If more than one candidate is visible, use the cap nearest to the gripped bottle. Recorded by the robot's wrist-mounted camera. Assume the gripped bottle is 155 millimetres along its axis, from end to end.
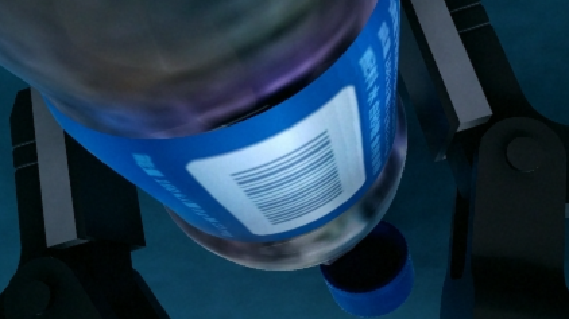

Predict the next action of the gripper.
Swing the gripped bottle's rear end 19° farther from the camera, pivoting on its leading end. Move the gripped bottle 9.4 mm right and 2.8 mm closer to the camera. Then push it straight in.
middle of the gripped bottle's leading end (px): (321,227)
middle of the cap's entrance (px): (362,253)
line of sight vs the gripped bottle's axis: 22°
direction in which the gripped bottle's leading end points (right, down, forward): [0.20, 0.50, 0.84]
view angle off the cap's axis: 38°
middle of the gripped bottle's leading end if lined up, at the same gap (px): (351,222)
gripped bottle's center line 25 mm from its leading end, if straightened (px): (298,174)
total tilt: 19°
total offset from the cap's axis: 9.8 mm
